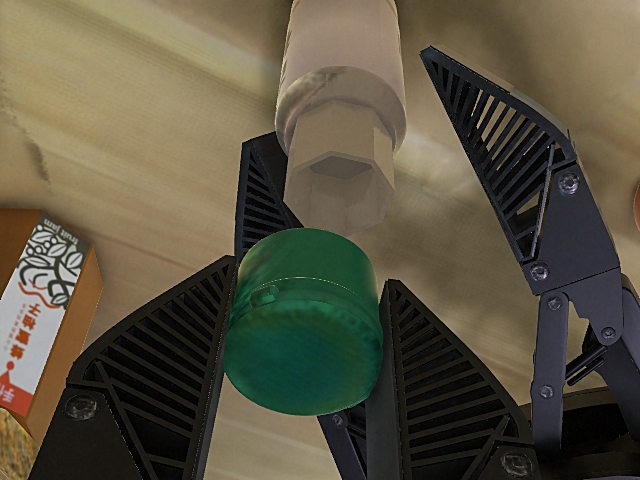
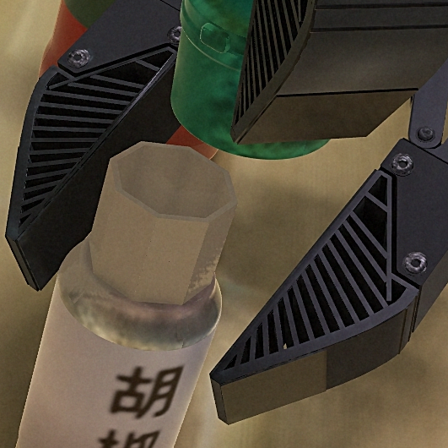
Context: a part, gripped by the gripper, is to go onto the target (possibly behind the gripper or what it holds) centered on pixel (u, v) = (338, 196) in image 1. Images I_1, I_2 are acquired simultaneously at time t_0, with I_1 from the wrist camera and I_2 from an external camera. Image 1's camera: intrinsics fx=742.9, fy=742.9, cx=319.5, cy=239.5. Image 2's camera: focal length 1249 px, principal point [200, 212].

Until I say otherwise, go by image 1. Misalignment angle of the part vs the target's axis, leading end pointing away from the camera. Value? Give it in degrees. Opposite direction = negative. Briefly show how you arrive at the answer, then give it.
If it were straight, the part would be seen about 46° from end-on
It's seen about 40° from end-on
Its back end leans 46 - 40 = 6° toward the camera, so its leading end points away from the camera
=> 6

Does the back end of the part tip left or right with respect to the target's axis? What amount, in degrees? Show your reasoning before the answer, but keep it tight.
Leading end at [307, 284]
20 mm back along its center line: [303, 343]
If it were straight, that would be at [302, 351]
The difference has a component of 0.4 px right
At about 4.64 px/mm, that's 0.4 / 4.64 = 0.1 mm
Its back end leans asin(0.1 / 20) = 0° that way
=> 0°

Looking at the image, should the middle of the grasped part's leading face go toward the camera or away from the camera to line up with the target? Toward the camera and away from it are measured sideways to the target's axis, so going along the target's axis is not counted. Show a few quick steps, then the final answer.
Image 1: leading end at [307, 284], target at [338, 196]
Image 2: leading end at [254, 109], target at [174, 180]
Let g be the gap along the axis, d the offset away from image 1's camera, and s the offset to the right in image 1
s ≈ -6.5 mm
In image 1 it looks 21.0 mm out along the axis: 0.63 g + 0.77 d + 0.02 s = 21.0
In image 2 it looks 11.0 mm across the axis (right is positive): 0.87 d - 0.5 s = 11.0
Solving: g = 22.7 mm, d = 8.9 mm
=> toward

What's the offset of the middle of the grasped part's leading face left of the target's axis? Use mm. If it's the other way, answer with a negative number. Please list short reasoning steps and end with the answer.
Leading end at [307, 284], target at [338, 196]
Gap along the axis ≈ 22.4 mm
Pushed straight on, it lands at [311, 221]
Its miss has a component of 25.7 px left
Scale that way ≈ 3.93 px/mm
Offset = 25.7 / 3.93 = 6.5 mm
=> 6.5
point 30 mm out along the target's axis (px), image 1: [336, 282]
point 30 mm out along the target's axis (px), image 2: [211, 58]
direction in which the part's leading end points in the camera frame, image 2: [-0.14, 0.77, 0.62]
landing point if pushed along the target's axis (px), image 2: [224, 198]
